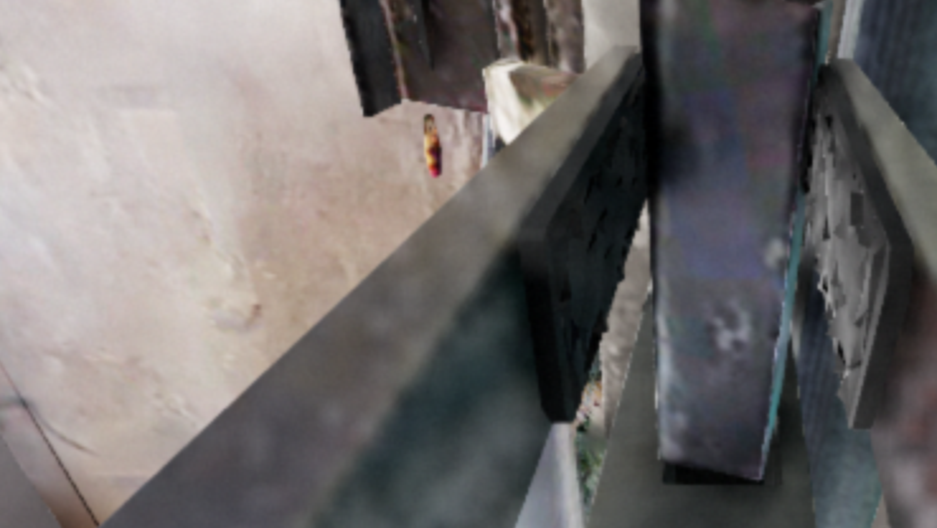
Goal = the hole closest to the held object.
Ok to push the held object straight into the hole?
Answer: No. Twist the held object 13° anticlockwise, as seen from its rear end. Then guide it straight in.

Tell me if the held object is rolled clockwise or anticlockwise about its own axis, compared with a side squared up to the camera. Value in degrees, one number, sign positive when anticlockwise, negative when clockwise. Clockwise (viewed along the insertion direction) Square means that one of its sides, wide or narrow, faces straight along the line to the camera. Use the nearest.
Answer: -12

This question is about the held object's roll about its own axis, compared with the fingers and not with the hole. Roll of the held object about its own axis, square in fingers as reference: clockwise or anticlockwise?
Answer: Clockwise

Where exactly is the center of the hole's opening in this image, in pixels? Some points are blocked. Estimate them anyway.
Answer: (724, 428)

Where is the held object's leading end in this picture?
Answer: (725, 422)

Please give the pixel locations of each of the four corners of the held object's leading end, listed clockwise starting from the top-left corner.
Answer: (696, 372), (782, 388), (761, 484), (657, 462)

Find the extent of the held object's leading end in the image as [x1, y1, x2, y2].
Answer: [657, 372, 782, 484]

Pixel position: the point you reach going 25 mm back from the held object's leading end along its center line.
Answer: (730, 329)

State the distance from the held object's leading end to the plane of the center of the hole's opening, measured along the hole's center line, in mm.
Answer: 1.9

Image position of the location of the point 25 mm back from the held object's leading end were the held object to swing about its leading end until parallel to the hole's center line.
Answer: (730, 330)

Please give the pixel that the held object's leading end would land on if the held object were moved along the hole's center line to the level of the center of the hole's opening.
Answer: (725, 428)
